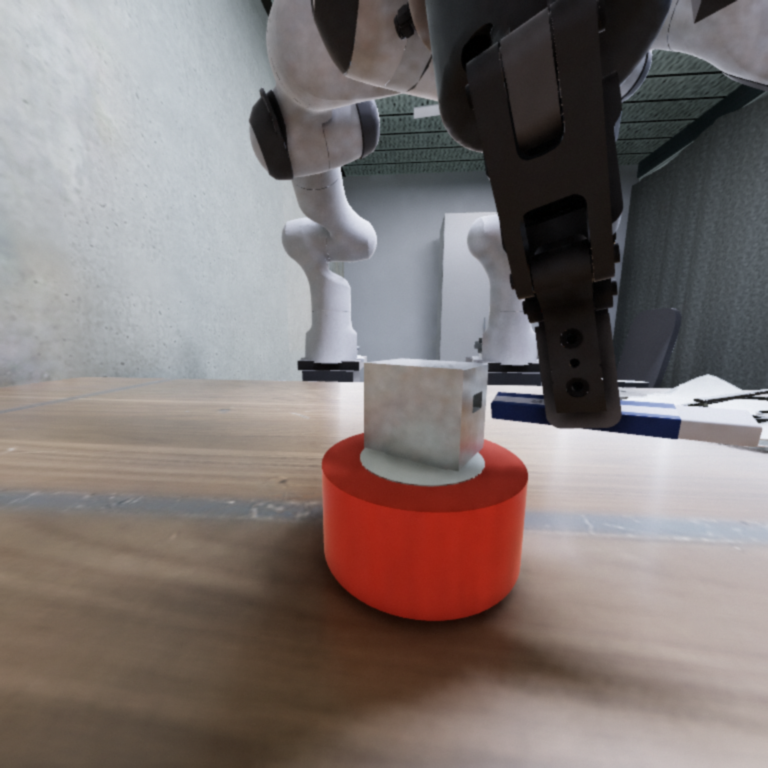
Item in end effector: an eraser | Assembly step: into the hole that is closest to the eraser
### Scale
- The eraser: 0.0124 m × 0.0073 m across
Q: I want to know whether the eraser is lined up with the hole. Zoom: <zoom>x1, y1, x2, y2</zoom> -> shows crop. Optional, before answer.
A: <zoom>450, 370, 550, 470</zoom>
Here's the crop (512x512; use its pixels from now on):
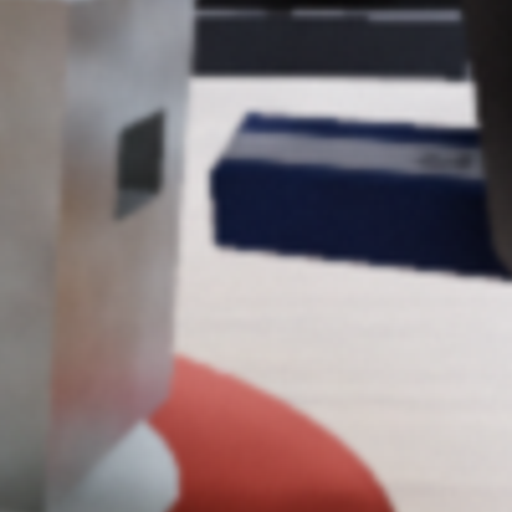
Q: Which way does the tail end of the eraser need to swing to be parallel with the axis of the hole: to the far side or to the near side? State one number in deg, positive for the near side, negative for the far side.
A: 0
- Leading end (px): (228, 178)
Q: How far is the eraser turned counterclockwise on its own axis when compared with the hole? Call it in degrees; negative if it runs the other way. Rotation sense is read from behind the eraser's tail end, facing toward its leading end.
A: 15
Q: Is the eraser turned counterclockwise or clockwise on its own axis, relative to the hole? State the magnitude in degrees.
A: 15° counterclockwise
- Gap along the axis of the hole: 7.8 mm
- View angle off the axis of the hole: 74°
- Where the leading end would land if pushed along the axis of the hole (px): (135, 166)
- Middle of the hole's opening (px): (141, 163)
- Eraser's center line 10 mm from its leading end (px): (355, 189)
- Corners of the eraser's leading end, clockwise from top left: (244, 109), (247, 185), (211, 250), (207, 170)
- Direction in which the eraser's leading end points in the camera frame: [-0.83, -0.06, 0.55]
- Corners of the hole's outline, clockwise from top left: (119, 129), (166, 106), (161, 195), (114, 224)
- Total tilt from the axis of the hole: 2°
